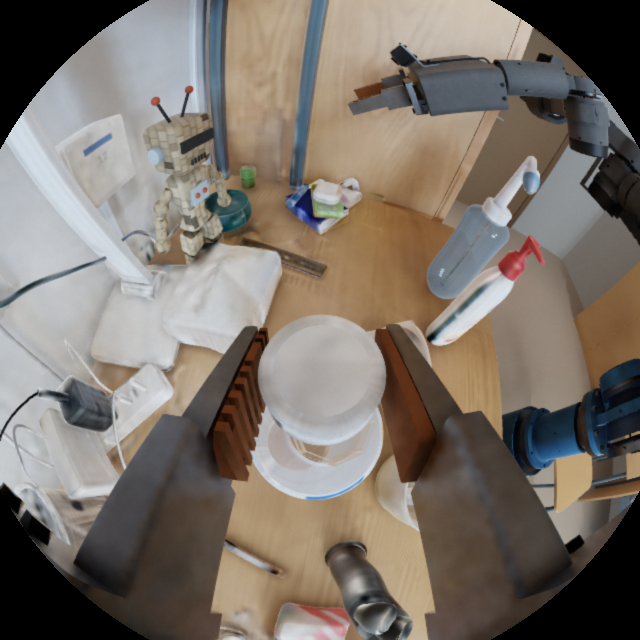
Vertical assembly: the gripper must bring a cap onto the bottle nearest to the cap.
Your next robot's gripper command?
Tilt the cap's rear end 8 degrees right, pivoting on its leading end. Shift the cap 4 mm right and 9 mm toward the bottom of the picture. Then push it straight on.
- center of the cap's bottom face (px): (321, 389)
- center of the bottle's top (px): (333, 423)
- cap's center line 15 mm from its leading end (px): (322, 371)
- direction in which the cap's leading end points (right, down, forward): [0.00, 0.52, 0.86]

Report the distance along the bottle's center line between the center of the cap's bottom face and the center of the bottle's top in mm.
Can't tell exactly from nearly end-on: about 0 to 6 mm. A side view would settle it.
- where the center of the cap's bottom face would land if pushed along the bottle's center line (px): (319, 392)
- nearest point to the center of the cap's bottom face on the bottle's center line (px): (336, 421)
